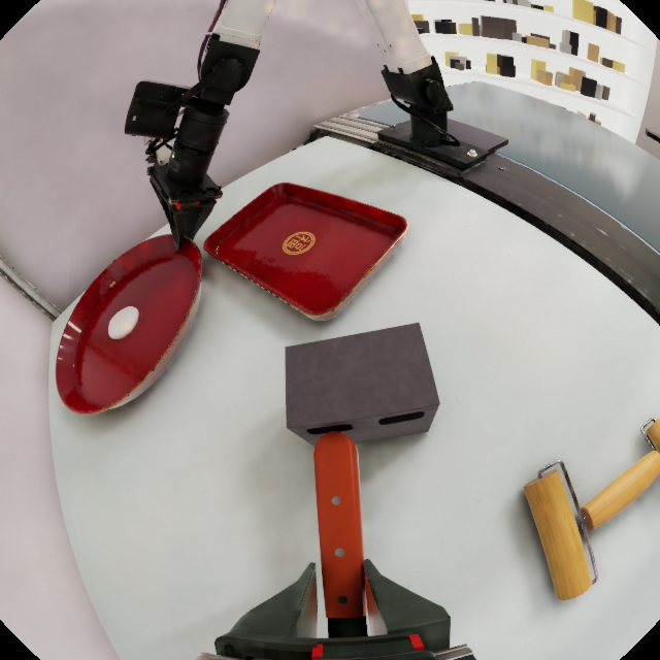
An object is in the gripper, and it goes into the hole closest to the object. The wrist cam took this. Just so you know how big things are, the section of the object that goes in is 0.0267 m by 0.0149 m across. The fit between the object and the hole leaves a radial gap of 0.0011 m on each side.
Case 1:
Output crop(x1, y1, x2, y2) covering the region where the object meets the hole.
crop(240, 400, 470, 630)
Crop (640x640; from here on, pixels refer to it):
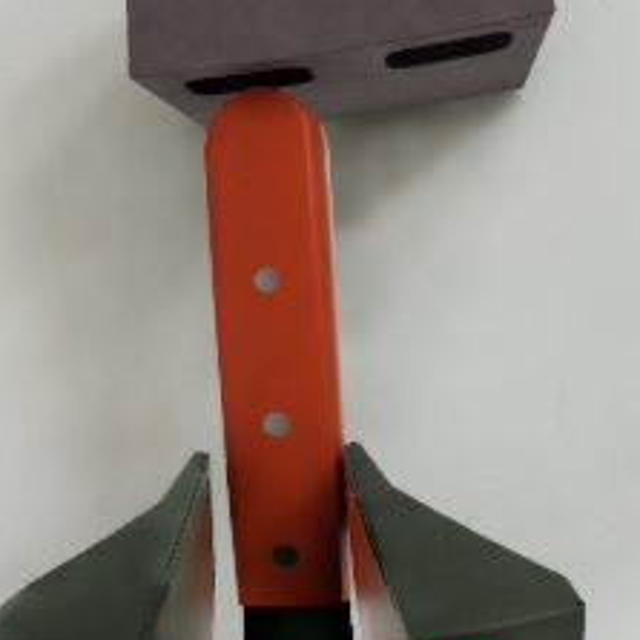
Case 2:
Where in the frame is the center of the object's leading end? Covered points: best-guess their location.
(262, 96)
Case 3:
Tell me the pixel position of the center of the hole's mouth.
(249, 82)
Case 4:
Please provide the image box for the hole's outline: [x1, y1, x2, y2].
[183, 67, 315, 95]
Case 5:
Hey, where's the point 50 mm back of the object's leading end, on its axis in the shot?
(276, 315)
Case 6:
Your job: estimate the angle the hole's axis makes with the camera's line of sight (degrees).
76 degrees
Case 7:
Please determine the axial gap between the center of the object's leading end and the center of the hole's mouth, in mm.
4 mm
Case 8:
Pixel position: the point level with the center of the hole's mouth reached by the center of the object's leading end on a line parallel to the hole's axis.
(261, 81)
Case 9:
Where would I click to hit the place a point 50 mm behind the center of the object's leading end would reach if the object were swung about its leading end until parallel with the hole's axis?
(282, 315)
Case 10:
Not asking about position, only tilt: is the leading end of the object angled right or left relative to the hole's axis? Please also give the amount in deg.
Right, 1 degree
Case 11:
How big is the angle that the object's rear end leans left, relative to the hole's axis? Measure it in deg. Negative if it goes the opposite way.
1
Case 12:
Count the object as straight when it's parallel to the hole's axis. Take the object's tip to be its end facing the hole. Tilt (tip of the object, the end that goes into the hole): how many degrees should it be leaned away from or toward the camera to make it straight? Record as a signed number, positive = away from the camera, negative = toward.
-6°
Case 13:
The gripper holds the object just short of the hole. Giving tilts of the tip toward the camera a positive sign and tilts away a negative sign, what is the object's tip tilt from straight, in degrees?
-6°
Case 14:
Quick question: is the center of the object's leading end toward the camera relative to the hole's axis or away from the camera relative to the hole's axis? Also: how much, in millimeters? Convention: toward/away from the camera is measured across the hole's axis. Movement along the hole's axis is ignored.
Hard to tell from this view: somewhere between 2 mm toward and 10 mm away. A closer look or another angle would help.
